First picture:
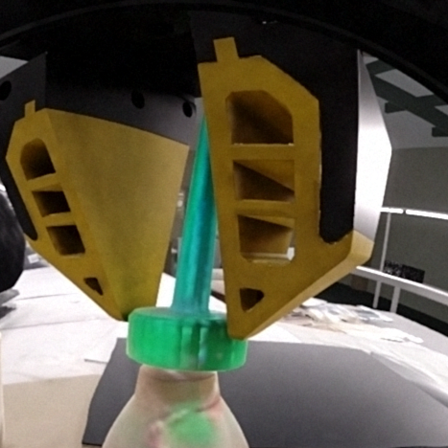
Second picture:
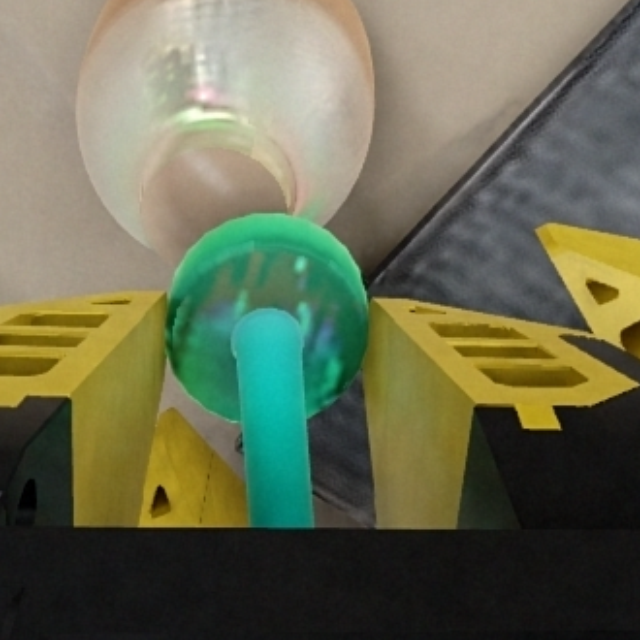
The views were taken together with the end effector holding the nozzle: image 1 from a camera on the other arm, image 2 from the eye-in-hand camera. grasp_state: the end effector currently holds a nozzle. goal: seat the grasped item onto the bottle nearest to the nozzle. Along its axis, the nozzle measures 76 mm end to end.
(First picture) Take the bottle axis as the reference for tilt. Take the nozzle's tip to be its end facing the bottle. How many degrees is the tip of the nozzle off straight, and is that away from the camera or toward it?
5°, toward the camera
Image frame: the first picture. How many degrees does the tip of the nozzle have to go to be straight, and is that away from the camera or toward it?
5°, away from the camera
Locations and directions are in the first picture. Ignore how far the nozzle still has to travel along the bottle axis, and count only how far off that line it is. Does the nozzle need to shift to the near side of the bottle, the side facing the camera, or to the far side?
far
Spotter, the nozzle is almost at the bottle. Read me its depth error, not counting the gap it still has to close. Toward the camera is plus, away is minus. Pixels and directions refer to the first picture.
+15 mm
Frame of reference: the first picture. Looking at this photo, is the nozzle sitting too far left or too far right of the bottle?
It's sitting too far right.
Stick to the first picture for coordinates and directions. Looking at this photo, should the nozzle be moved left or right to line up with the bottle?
It should be moved left.
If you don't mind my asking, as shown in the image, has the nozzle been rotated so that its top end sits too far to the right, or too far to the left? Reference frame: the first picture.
Its top end sits 2° too far to the right.
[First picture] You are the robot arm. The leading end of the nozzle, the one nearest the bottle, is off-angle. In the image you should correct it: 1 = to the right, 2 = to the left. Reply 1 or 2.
1
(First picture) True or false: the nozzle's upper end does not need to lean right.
true
